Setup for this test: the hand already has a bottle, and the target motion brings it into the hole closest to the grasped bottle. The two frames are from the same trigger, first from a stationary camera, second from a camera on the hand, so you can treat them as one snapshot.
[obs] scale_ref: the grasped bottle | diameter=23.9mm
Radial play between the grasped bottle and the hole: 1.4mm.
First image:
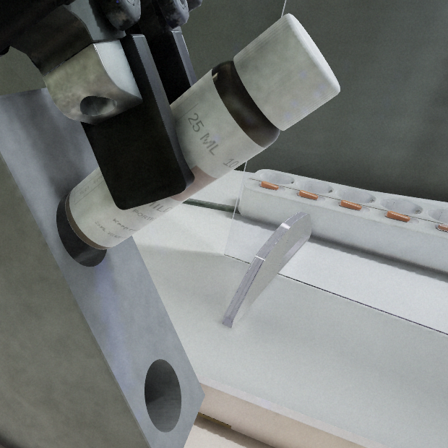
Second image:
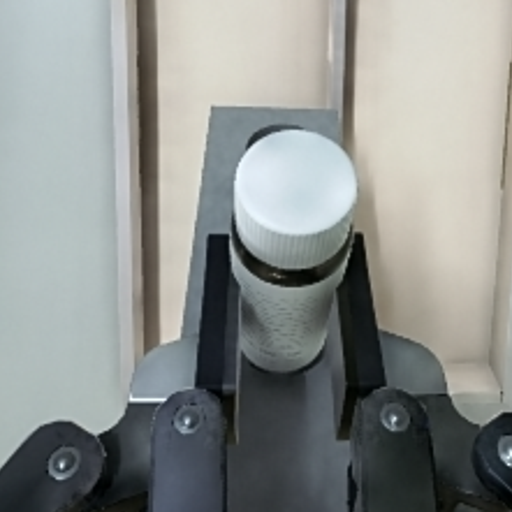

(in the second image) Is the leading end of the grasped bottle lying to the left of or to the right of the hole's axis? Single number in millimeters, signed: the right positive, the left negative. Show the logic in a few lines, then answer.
Leading end at (281, 329), hole at (283, 330)
Gap along the axis ≈ 3.7 mm
Pushed straight in, it lands at (280, 336)
Its miss has a component of 2.2 px to the left
Scale that way ≈ 3.71 px/mm
Offset = 2.2 / 3.71 = 0.6 mm
Answer: -0.6

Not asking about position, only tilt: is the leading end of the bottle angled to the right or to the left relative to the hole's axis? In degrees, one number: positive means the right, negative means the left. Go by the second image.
-1

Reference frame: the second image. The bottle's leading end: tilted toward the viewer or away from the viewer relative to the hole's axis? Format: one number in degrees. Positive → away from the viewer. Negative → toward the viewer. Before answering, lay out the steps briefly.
If it were straight, the bottle would be seen about 31° from end-on
It's seen about 18° from end-on
Its tail end leans 31 - 18 = 13° toward the viewer, so its leading end points away from the viewer
Answer: 13

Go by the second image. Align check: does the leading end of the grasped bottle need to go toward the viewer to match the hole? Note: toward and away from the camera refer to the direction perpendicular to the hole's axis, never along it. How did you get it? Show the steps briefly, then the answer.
The second image: leading end at (281, 329), hole at (283, 330)
The first image: leading end at (90, 220), hole at (83, 229)
Let g be the gap along the axis, d the offset away from the second image's camera, and s the offset to the right in the second image
s ≈ -0.6 mm
In the second image it looks 0.2 mm out along the axis: 0.52 g + 0.85 d = 0.2
In the first image it looks 3.2 mm out along the axis: 0.79 g + 0.07 d - 0.6 s = 3.2
Solving: g = 3.8 mm, d = -2.1 mm
Answer: no
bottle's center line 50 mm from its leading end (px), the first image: (211, 129)
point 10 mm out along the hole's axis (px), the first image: (106, 221)
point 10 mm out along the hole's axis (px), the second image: (284, 309)
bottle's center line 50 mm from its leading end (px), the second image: (289, 248)
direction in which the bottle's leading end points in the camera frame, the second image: [-0.07, 0.57, 0.82]
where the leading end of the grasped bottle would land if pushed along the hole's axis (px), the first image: (82, 223)

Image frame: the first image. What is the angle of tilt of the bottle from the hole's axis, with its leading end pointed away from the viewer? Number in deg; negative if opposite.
2

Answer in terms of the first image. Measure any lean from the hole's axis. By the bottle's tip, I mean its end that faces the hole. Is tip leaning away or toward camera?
away

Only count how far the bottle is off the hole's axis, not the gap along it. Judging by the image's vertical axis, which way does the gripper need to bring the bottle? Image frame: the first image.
Down

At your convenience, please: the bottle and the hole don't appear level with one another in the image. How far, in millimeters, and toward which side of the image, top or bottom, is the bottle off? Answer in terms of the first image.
Toward the top, 2.0 mm
